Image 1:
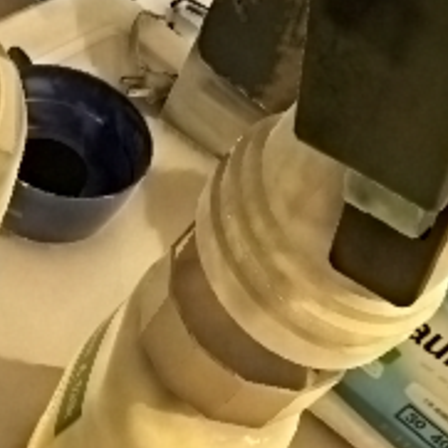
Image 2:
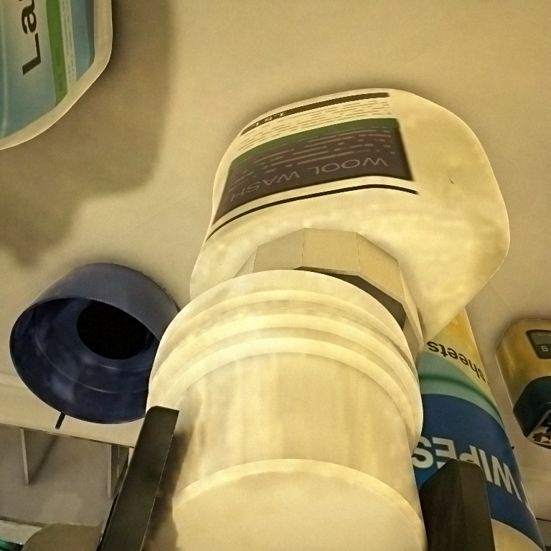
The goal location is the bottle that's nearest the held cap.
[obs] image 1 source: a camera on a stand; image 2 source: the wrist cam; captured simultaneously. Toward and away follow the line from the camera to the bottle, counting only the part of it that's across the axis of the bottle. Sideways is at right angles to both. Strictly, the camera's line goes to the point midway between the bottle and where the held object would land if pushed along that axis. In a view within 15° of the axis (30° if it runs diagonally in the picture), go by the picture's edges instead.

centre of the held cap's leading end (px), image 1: (309, 253)
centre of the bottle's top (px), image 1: (270, 295)
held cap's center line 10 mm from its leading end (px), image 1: (327, 236)
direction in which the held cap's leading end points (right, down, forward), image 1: [-0.30, 0.52, 0.80]
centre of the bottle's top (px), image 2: (319, 354)
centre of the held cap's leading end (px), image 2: (283, 374)
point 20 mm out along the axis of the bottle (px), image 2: (317, 398)
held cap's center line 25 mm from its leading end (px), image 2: (283, 434)
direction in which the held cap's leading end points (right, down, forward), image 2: [0.00, -0.48, 0.88]
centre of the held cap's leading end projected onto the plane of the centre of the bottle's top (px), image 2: (286, 346)
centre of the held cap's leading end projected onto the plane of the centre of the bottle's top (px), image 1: (289, 277)
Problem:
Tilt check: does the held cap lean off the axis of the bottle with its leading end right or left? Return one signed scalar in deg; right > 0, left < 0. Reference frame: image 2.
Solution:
-4
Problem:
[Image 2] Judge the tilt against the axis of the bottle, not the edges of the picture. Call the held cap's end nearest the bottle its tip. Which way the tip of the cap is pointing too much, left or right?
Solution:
It points too much to the left.
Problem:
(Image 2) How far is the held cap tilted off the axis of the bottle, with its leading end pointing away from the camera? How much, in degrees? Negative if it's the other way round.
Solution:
+3
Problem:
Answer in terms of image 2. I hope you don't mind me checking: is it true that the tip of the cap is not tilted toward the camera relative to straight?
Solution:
Yes
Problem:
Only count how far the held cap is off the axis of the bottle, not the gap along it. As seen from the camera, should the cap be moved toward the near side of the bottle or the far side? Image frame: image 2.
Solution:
far
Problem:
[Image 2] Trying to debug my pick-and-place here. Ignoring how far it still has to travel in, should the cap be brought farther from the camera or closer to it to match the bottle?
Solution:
Farther
